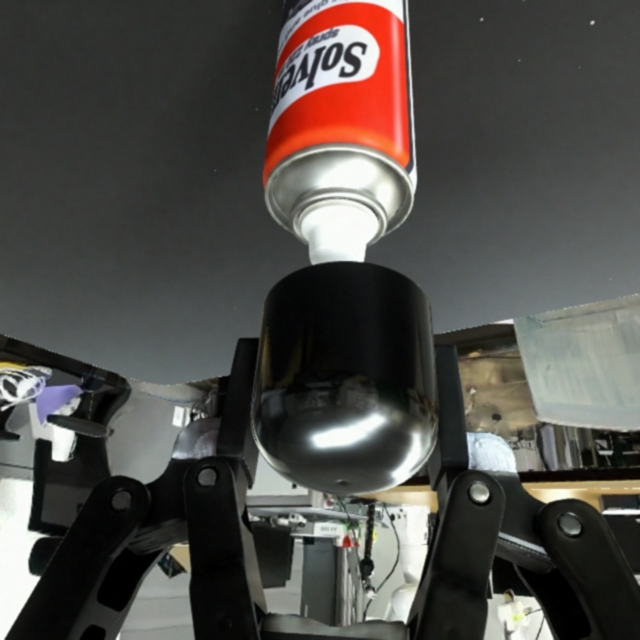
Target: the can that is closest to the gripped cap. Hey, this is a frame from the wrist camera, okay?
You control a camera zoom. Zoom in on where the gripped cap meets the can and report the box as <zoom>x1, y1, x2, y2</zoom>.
<zoom>150, 140, 540, 530</zoom>
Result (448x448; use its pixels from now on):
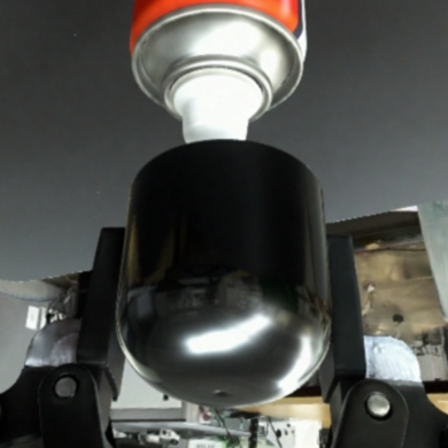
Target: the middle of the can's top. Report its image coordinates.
[214, 139]
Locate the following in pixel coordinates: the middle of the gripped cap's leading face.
[225, 204]
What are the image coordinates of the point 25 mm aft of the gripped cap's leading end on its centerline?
[223, 284]
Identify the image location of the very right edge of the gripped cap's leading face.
[321, 207]
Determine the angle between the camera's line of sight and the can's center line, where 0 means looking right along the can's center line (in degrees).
58
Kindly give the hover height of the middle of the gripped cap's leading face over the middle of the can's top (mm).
16.5
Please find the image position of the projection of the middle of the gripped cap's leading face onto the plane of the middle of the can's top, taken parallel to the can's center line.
[226, 153]
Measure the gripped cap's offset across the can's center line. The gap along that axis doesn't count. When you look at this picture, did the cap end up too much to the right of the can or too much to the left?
right
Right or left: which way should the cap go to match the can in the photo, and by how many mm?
Left, 3.6 mm
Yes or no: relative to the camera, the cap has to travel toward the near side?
Yes
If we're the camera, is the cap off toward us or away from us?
away from us
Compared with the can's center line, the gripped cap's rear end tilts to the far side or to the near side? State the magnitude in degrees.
12° to the near side
